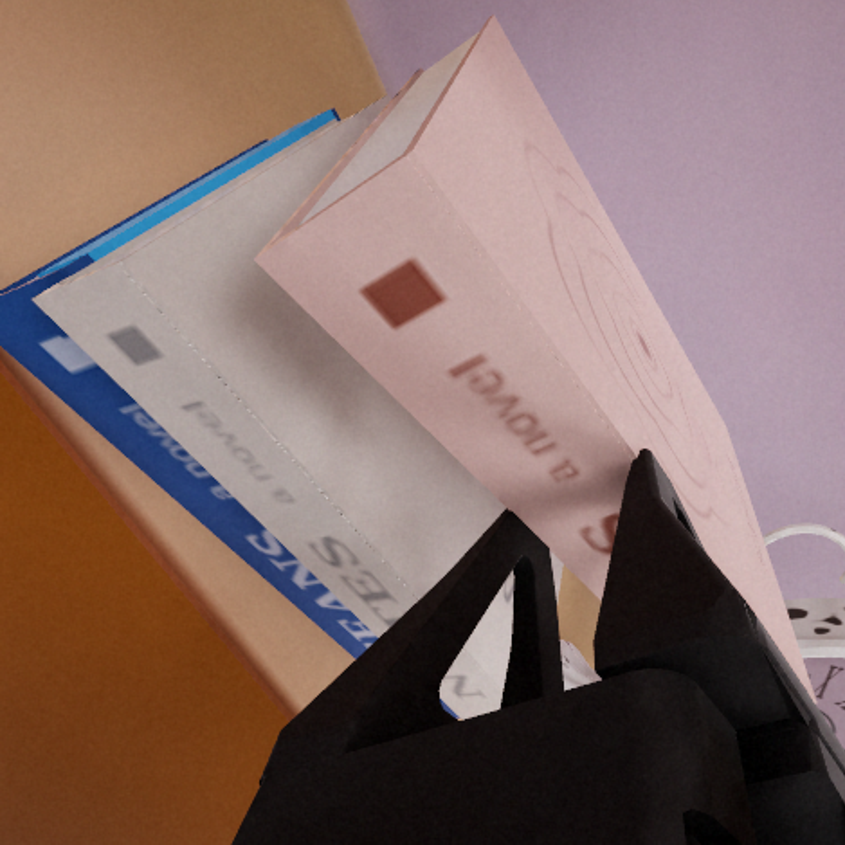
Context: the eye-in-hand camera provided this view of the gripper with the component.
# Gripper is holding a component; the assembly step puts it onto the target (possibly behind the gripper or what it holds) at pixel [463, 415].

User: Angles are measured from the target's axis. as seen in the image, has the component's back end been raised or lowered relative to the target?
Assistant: it's been raised.
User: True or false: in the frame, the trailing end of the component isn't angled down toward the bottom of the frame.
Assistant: True
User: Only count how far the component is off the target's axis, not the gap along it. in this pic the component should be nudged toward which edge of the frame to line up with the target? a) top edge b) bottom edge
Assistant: a
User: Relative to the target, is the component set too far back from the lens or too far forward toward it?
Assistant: Too far forward toward the lens, 12 mm.
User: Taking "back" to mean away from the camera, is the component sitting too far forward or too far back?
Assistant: too far forward
